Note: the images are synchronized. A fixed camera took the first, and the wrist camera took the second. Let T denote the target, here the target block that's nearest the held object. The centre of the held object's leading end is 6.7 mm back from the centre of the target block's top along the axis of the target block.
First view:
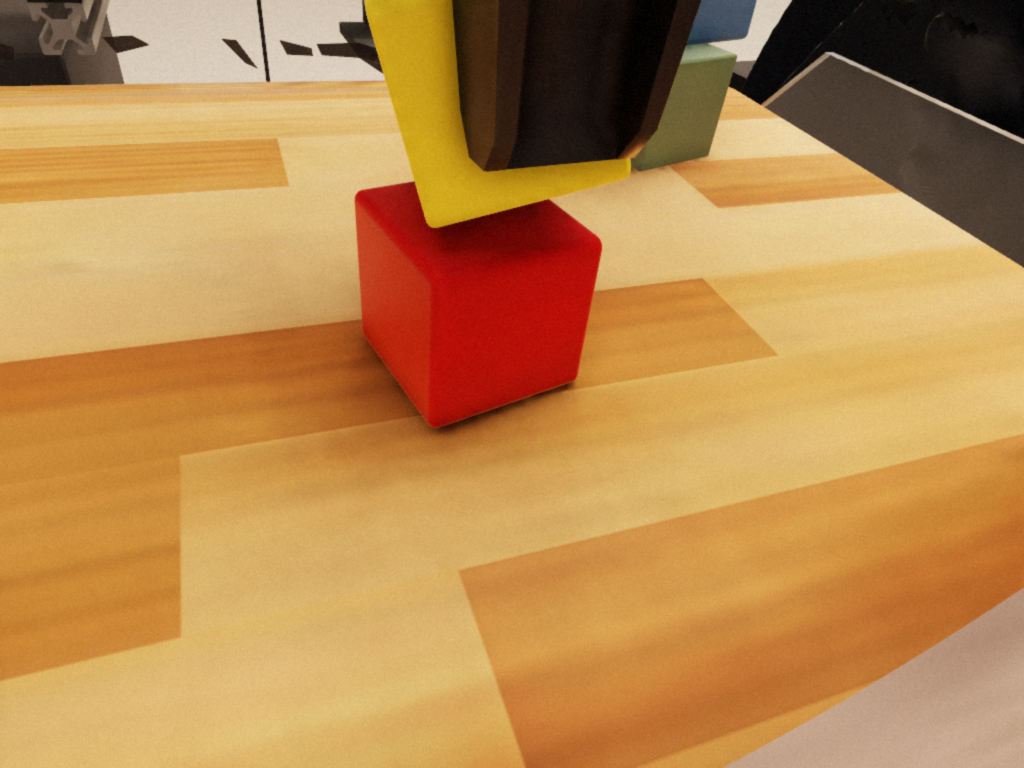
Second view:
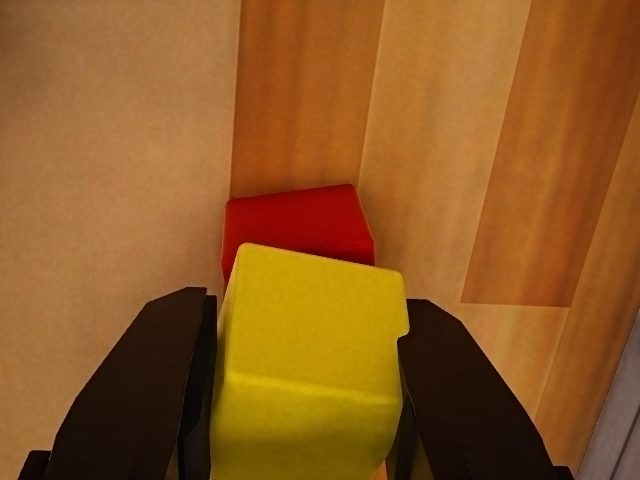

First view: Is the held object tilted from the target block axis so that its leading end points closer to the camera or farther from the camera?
Farther
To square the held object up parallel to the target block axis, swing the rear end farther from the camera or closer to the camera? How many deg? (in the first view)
Farther, 3 degrees
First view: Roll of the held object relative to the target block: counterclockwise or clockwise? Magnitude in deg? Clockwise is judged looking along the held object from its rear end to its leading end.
Clockwise, 21 degrees
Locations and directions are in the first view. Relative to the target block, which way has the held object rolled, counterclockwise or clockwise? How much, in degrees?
Clockwise, 21 degrees
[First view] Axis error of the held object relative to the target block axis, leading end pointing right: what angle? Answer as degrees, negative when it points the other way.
15
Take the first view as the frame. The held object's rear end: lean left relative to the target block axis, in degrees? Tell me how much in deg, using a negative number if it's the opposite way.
15
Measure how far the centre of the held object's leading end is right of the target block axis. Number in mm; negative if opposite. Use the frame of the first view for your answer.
4.8
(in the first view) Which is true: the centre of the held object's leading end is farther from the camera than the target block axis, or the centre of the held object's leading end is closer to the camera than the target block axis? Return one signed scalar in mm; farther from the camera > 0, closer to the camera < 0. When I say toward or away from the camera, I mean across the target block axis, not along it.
3.8
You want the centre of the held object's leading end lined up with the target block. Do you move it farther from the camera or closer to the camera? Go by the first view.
Closer
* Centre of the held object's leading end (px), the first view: (511, 164)
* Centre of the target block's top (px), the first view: (476, 212)
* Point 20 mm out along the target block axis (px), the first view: (485, 79)
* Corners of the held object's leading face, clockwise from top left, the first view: (411, 149), (577, 107), (634, 181), (429, 234)
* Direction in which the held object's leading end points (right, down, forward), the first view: [0.17, 0.73, 0.67]
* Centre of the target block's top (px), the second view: (306, 314)
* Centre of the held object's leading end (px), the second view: (302, 308)
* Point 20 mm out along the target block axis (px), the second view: (315, 377)
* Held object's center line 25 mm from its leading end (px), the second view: (302, 422)
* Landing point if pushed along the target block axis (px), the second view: (299, 289)
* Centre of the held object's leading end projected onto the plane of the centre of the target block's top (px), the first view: (507, 204)
